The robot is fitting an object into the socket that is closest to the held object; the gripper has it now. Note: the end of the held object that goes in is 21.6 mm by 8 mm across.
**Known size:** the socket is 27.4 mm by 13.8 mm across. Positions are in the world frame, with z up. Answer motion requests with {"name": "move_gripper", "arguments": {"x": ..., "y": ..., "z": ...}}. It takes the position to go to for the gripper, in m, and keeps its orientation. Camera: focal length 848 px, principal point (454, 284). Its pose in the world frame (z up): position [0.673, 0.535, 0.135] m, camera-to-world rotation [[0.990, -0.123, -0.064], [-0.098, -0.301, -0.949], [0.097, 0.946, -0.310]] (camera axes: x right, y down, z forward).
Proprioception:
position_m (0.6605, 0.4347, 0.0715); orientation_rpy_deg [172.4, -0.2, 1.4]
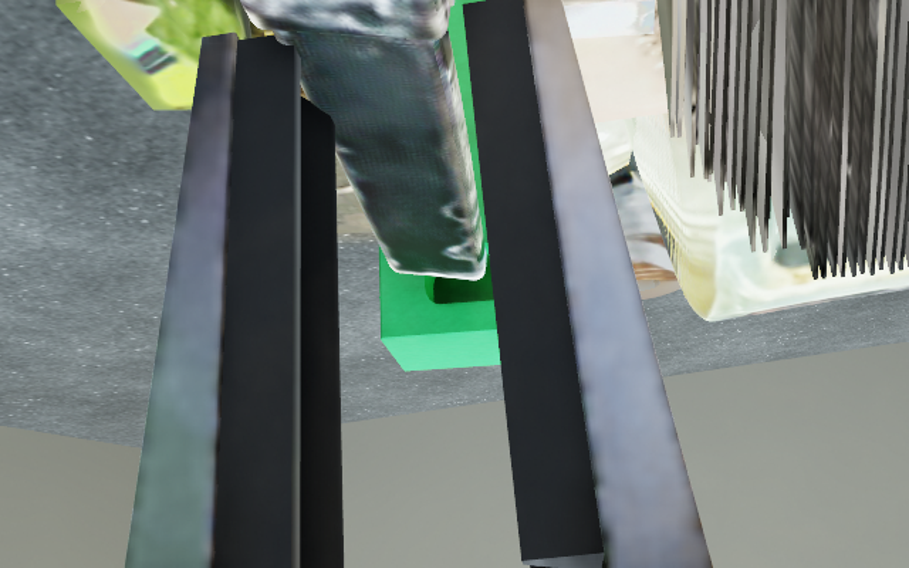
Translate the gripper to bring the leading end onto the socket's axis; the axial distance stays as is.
{"name": "move_gripper", "arguments": {"x": 0.6702, "y": 0.4347, "z": 0.0739}}
